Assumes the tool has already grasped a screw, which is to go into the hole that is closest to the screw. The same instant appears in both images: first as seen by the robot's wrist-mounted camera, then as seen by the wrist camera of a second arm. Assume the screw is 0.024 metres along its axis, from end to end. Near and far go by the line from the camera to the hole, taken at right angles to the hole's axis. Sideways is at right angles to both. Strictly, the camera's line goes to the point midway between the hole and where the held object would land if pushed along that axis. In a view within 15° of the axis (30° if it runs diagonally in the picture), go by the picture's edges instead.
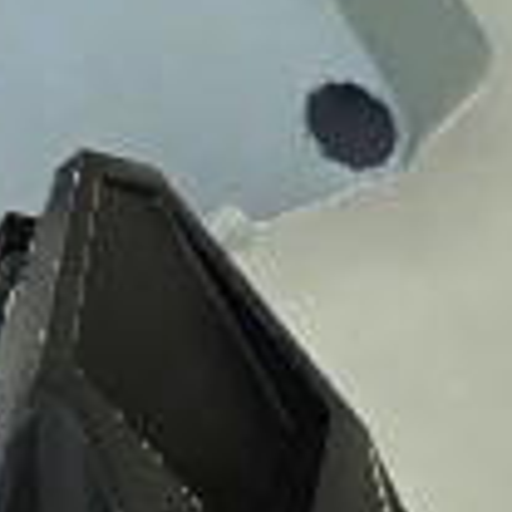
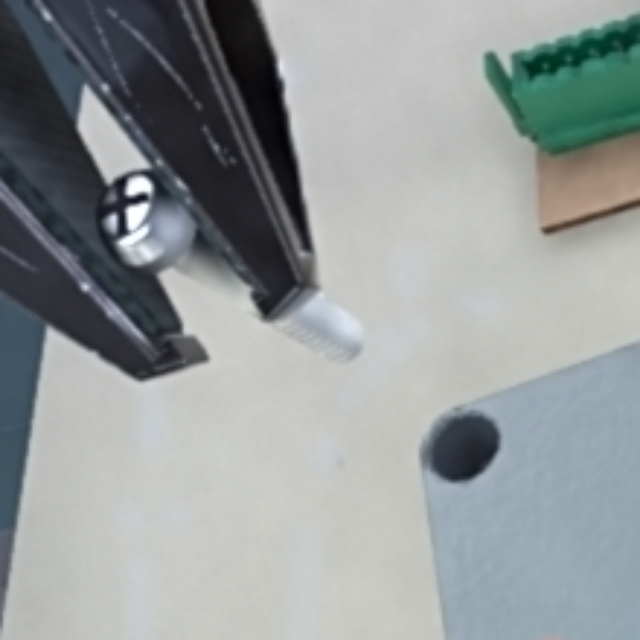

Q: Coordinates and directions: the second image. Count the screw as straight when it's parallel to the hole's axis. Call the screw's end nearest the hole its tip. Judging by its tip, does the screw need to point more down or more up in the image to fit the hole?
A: down
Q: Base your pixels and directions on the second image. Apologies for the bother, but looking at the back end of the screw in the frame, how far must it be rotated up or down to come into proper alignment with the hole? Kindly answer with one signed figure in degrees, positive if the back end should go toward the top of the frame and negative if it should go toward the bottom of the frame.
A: +8°
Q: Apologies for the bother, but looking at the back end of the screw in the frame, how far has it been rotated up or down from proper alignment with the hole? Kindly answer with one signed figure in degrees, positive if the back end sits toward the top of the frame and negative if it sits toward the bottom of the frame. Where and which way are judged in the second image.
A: -8°
